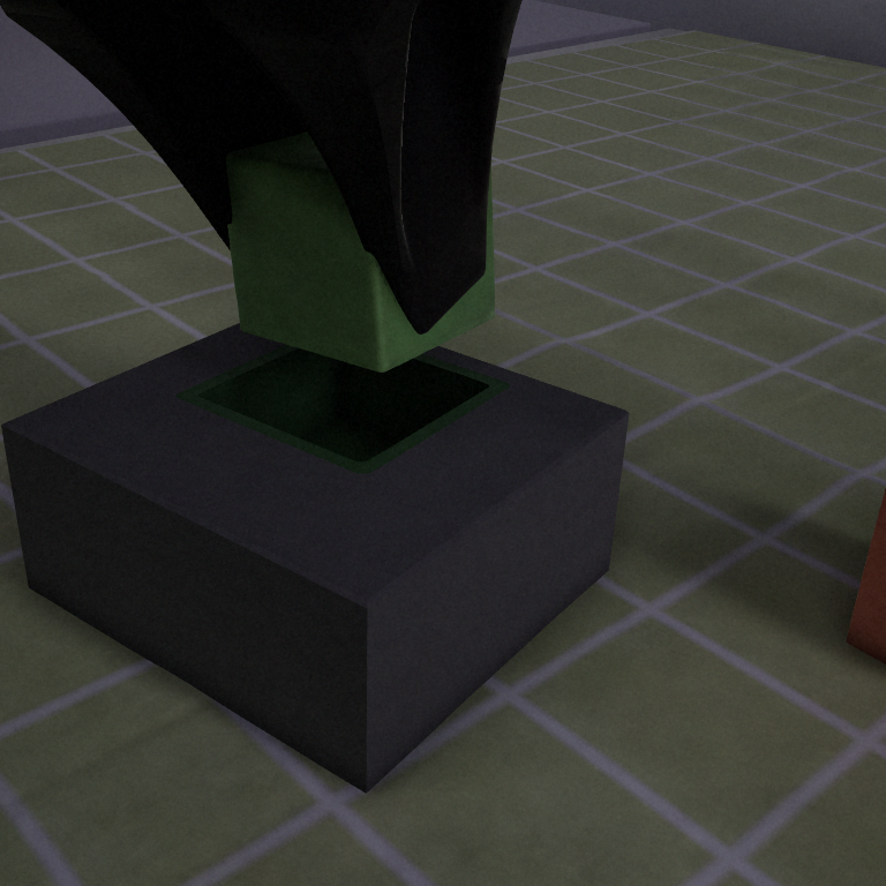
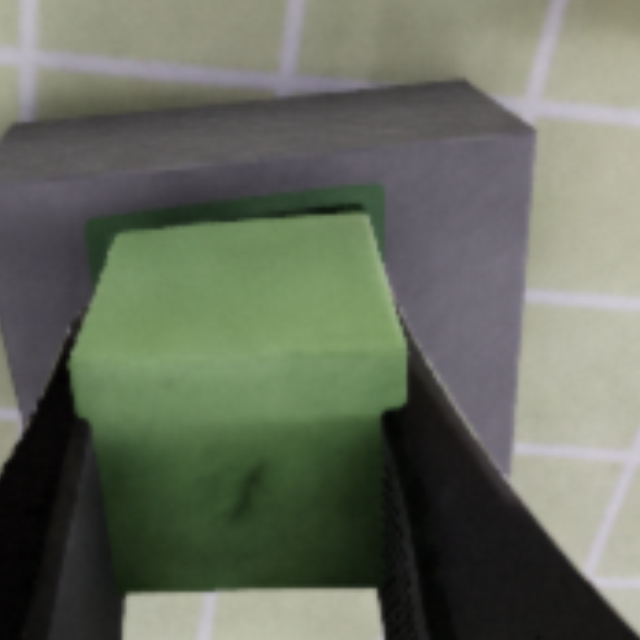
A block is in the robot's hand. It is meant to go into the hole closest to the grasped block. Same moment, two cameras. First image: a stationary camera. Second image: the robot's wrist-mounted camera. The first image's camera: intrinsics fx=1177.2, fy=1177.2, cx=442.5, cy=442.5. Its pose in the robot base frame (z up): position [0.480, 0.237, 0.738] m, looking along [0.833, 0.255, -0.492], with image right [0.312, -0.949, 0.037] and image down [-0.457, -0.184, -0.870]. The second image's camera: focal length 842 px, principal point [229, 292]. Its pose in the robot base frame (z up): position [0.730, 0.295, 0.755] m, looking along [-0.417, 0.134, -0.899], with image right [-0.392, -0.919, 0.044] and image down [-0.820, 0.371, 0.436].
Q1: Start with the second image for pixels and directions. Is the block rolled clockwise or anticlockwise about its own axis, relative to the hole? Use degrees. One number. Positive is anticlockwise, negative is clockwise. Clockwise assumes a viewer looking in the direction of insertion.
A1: -1.4
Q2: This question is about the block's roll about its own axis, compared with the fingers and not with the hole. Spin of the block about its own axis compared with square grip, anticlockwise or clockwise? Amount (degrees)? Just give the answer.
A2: clockwise, 0.8 degrees
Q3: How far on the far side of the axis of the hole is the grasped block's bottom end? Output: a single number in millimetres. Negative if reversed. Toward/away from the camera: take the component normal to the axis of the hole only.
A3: -6.4
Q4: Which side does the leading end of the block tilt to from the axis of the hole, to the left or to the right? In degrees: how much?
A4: right, 3.7 degrees
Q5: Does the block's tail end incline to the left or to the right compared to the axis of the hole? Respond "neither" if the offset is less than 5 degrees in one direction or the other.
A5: neither
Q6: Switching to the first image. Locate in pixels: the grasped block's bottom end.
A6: [369, 323]
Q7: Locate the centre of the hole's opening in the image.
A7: [346, 390]
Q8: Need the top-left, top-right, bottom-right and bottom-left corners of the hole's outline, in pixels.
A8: [196, 395], [334, 329], [491, 385], [361, 465]
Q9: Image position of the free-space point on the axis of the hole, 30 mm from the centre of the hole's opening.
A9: [345, 241]
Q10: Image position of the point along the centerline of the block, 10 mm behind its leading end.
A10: [367, 273]
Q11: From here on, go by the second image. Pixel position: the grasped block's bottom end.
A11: [246, 330]
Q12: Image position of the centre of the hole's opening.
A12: [242, 330]
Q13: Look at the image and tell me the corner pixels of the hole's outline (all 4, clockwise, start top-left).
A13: [99, 228], [364, 202], [368, 419], [135, 442]
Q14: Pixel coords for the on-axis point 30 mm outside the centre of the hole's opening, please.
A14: [256, 440]
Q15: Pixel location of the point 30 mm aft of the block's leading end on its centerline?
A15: [245, 455]
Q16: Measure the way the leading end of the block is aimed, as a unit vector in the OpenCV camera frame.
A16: [0.02, -0.43, 0.90]
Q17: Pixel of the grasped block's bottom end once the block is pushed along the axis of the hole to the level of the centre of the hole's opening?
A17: [241, 294]
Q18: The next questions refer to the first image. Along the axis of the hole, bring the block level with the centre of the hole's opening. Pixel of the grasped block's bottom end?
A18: [368, 379]
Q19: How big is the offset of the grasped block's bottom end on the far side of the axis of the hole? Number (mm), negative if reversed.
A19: 4.7
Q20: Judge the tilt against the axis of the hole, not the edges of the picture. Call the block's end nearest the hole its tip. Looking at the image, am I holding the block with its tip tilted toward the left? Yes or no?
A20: No
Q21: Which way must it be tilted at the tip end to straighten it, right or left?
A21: left
